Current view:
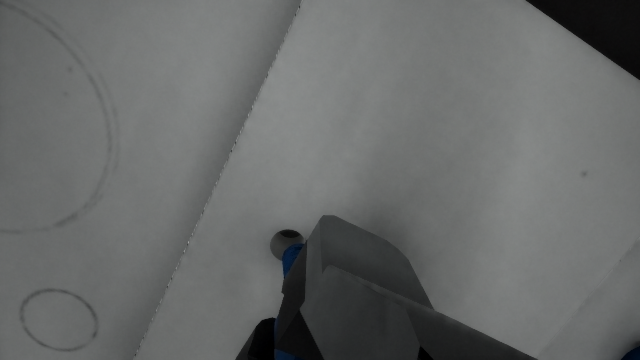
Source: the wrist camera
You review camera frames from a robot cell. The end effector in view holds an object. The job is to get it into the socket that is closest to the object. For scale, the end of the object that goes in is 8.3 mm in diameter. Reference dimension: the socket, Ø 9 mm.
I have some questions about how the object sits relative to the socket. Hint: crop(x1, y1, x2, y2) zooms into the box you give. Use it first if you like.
crop(240, 190, 350, 300)
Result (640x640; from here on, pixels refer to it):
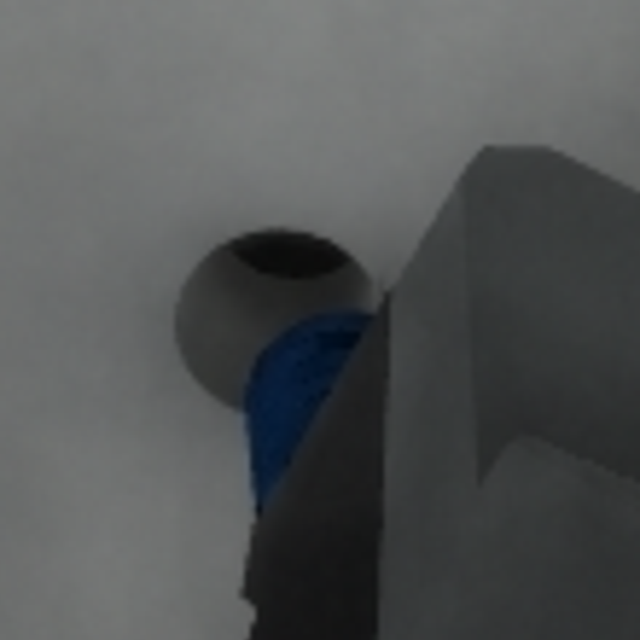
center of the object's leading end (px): (339,385)
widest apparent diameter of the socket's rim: 204 px
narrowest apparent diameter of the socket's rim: 184 px
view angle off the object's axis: 36.8 degrees
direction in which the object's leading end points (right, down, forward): [-0.16, -0.38, 0.91]
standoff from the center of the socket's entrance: 2.4 mm
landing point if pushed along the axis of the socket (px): (341,359)

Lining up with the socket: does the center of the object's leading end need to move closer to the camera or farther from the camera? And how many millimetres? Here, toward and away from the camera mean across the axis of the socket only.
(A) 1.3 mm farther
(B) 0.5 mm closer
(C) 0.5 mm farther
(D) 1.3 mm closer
D

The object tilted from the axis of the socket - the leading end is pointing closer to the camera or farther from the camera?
closer

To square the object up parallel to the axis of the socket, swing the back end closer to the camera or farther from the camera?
closer

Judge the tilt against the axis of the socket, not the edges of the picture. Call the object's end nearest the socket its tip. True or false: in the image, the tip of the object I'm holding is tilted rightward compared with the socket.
False

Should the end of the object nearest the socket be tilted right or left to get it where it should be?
right
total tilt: 10.2 degrees
